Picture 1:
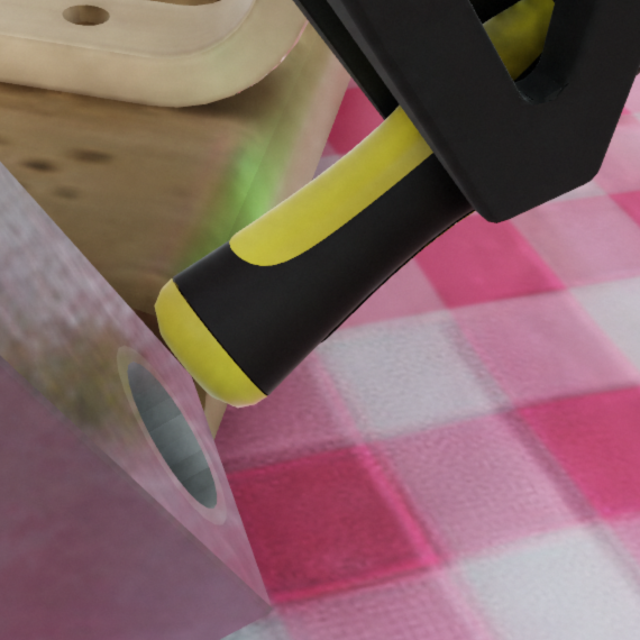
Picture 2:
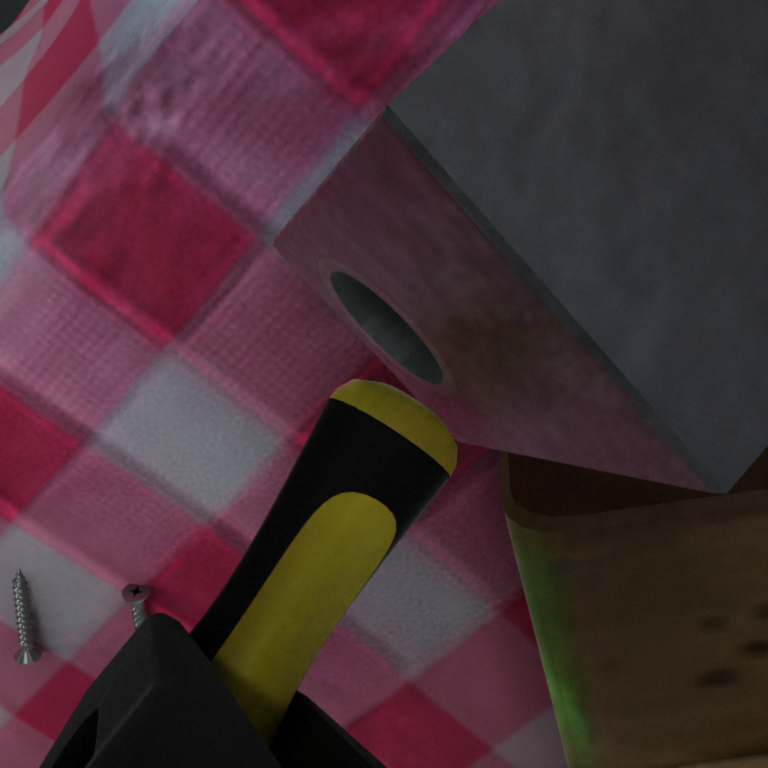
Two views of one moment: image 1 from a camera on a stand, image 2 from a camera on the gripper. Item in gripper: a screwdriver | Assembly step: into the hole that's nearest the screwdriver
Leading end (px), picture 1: (187, 364)
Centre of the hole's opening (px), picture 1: (173, 435)
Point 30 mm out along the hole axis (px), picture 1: (396, 308)
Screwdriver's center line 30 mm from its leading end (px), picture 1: (380, 205)
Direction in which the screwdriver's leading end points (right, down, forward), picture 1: [-0.78, 0.62, 0.12]
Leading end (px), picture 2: (410, 405)
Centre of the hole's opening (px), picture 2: (385, 329)
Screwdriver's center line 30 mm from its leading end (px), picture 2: (278, 608)
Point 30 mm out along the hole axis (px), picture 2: (214, 500)
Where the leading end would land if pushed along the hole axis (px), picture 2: (433, 381)
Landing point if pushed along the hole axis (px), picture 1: (157, 381)

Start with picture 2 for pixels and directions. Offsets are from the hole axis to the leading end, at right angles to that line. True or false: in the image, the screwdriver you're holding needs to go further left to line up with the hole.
True

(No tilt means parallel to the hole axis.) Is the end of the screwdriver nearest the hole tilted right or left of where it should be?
left

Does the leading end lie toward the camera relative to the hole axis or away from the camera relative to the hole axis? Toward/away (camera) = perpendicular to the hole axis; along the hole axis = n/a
Away

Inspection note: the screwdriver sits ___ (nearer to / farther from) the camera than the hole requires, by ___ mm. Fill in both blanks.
Farther from, 2.1 mm

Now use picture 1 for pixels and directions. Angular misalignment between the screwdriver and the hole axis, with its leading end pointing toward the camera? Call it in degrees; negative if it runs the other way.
+5.6
